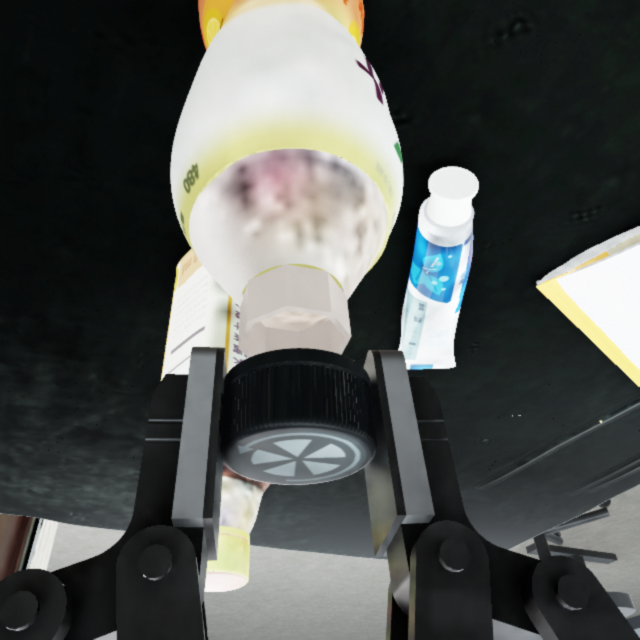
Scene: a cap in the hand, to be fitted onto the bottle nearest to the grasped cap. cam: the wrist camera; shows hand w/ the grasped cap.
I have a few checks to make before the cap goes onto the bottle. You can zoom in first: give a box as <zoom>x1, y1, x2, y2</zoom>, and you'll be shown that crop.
<zoom>180, 260, 420, 500</zoom>
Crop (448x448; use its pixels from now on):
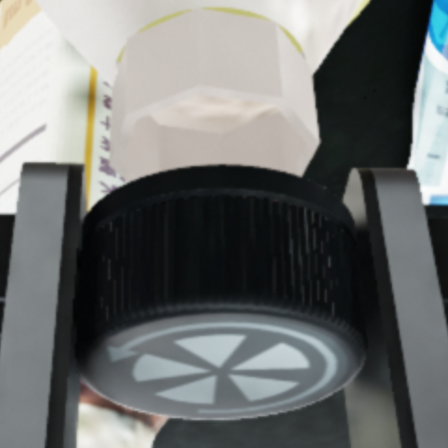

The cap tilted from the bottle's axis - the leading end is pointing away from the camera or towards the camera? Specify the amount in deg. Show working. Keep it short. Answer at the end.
If it were straight, the cap would be seen about 57° from end-on
It's seen about 61° from end-on
Its tail end leans 61 - 57 = 4° away from the camera, so its leading end points towards the camera
=> 4° towards

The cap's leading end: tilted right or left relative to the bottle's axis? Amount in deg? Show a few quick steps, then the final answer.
Leading end at (218, 238)
10 mm back along its center line: (220, 318)
If it were straight, that would be at (221, 315)
The difference has a component of 1.1 px left
At about 9.13 px/mm, that's 1.1 / 9.13 = 0.1 mm
Its tail end leans asin(0.1 / 10) = 1° that way, so its leading end points right
=> 1° right
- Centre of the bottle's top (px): (214, 154)
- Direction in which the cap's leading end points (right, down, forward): [-0.04, -0.81, 0.58]
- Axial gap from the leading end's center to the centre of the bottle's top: 12.2 mm
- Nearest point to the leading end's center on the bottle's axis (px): (217, 238)
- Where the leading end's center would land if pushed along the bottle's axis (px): (215, 155)
